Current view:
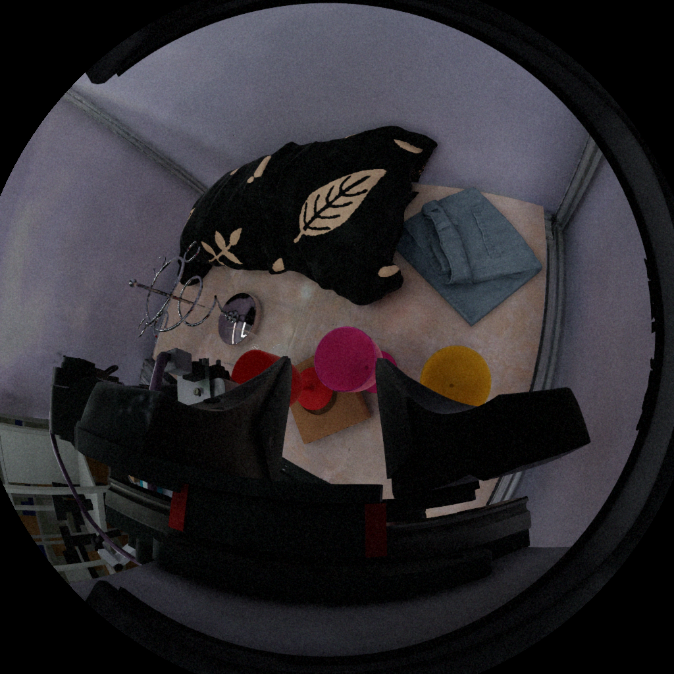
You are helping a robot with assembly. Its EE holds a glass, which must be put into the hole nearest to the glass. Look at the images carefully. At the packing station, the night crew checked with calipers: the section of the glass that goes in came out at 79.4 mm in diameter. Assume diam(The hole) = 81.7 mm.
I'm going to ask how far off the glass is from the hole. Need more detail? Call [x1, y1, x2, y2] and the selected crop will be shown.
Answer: [280, 340, 380, 440]
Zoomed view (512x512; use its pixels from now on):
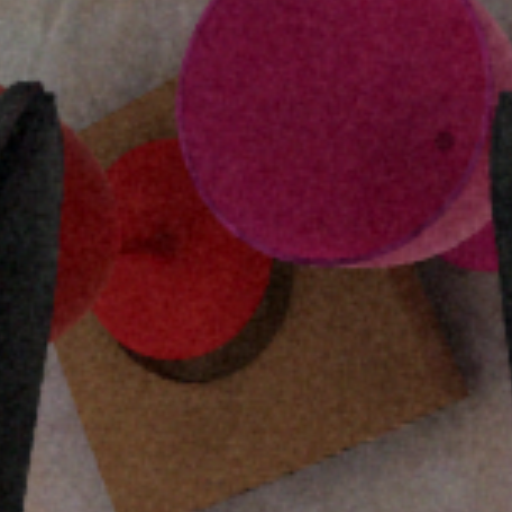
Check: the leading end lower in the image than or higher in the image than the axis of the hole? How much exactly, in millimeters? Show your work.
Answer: Leading end at [172, 248], hole at [189, 271]
Gap along the axis ≈ 12.0 mm
Pushed straight in, it lands at [187, 249]
Its miss has a component of 21.3 px toward the top of the picture
Scale that way ≈ 2.74 px/mm
Offset = 21.3 / 2.74 = 7.8 mm
So: higher, 7.8 mm
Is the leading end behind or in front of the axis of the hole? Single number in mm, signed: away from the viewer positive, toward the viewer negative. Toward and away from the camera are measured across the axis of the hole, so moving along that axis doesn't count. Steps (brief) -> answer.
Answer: Leading end at [172, 248], hole at [189, 271]
Gap along the axis ≈ 12.0 mm
Pushed straight in, it lands at [187, 249]
Its miss has a component of 3.5 px away from the viewer
Scale that way ≈ 2.43 px/mm
Offset = 3.5 / 2.43 = 1.4 mm
So: 1.4
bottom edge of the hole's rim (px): [182, 382]
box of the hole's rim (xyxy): [94, 159, 293, 382]
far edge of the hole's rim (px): [94, 263]
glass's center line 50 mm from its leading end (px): [98, 240]
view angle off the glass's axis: 29°
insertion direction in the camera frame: [0.39, 0.22, 0.89]
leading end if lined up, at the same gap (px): [174, 270]
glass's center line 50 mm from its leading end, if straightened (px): [99, 241]
